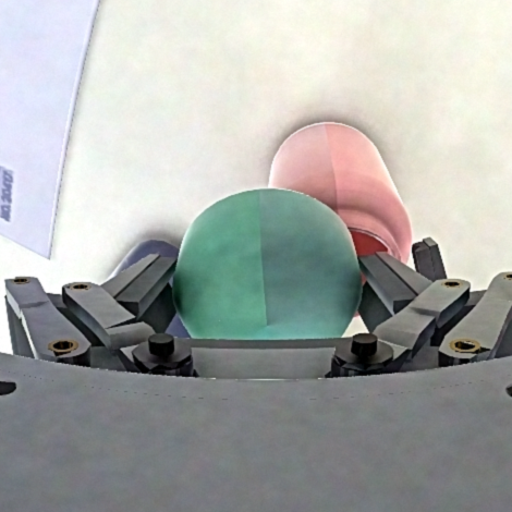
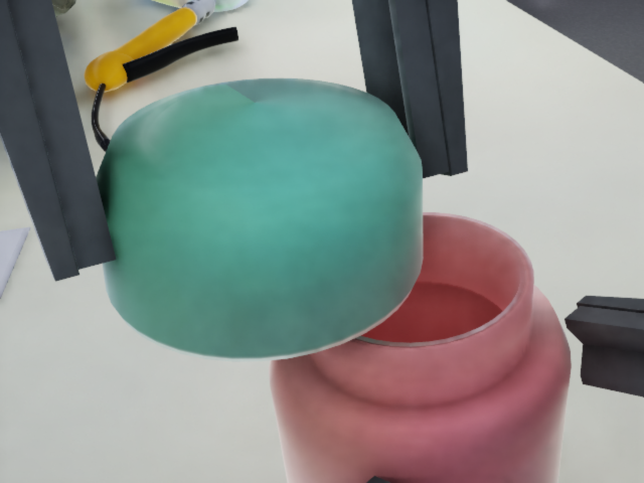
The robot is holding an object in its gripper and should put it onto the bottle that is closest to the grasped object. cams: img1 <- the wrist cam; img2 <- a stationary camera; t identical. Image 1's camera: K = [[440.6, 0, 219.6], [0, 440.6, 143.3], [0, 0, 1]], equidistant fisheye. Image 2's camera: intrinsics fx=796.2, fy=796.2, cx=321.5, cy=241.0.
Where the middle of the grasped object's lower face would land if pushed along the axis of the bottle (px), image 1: (268, 251)
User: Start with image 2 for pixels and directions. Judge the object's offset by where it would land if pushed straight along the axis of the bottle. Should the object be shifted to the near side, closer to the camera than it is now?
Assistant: No
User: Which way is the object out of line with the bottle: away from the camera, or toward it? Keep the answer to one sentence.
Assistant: It is out of line toward the camera.
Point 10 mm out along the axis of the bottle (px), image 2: (413, 240)
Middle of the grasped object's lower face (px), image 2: (267, 264)
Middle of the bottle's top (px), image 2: (414, 274)
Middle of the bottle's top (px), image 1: (340, 276)
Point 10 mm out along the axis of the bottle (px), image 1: (341, 290)
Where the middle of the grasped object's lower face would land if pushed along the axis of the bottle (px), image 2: (271, 290)
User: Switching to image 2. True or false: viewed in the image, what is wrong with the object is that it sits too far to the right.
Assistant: False
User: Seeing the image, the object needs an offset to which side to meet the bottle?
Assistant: The right
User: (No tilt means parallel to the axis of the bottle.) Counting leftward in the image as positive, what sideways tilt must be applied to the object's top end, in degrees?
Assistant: 4°
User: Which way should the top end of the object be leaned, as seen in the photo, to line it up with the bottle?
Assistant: Left
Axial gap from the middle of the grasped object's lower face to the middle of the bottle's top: 8 mm
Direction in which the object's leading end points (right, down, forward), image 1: [0.09, -0.32, 0.94]
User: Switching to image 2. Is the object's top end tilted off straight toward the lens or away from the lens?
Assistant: Away from the lens, 2 degrees.
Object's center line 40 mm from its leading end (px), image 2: (255, 106)
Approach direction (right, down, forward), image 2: [0.09, 0.82, 0.56]
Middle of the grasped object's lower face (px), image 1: (267, 261)
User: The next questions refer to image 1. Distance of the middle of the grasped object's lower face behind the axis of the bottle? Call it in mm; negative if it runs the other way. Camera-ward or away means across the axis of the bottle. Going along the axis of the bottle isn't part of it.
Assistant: -14
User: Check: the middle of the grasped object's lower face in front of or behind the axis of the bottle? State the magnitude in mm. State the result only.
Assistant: In front, 14 mm
